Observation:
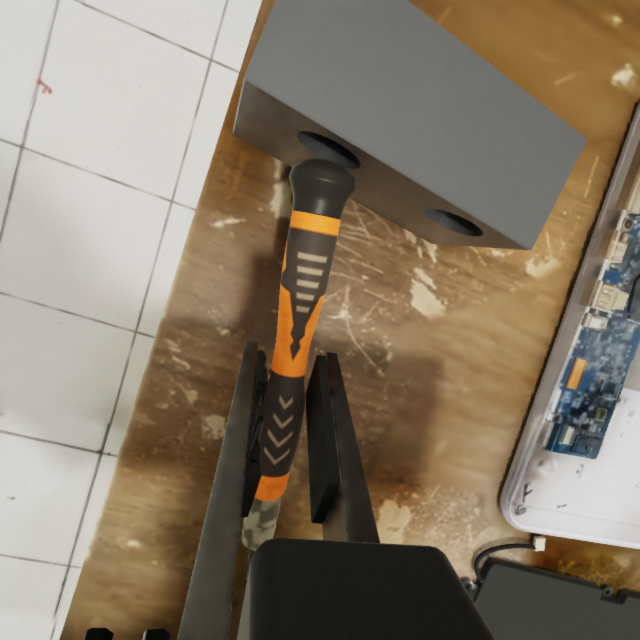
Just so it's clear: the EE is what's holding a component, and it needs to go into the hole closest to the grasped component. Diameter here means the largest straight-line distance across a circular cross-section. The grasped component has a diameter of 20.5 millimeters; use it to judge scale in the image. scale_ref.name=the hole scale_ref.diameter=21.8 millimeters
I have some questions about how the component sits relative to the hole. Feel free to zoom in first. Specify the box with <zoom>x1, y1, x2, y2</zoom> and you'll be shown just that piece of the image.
<zoom>160, 10, 520, 370</zoom>
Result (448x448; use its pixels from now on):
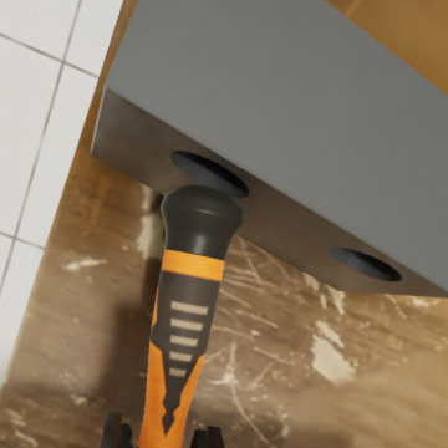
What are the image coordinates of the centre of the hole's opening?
(209, 175)
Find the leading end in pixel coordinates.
(207, 186)
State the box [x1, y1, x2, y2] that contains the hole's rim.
[170, 150, 249, 197]
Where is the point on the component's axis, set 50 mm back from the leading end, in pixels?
(170, 386)
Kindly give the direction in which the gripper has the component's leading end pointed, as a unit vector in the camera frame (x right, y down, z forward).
[0.19, -0.96, -0.21]
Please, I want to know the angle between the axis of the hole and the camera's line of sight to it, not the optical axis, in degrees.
74 degrees
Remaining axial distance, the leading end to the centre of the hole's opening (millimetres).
4 mm
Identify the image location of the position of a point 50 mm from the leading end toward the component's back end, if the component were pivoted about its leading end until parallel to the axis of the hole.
(123, 375)
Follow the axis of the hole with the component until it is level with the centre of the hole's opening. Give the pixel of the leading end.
(214, 170)
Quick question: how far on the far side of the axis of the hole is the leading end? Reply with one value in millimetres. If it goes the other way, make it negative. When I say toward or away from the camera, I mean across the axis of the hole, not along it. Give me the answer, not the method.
-5
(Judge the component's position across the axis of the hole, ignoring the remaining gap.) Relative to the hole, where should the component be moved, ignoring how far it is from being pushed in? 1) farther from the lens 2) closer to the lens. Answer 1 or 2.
1
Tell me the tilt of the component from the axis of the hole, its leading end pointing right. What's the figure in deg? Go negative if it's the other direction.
-14
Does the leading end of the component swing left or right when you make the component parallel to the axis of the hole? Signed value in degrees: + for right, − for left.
+14
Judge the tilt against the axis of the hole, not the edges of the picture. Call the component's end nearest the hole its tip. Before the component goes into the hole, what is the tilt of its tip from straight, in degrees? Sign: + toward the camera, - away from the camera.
+5°
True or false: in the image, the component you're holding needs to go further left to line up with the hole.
True
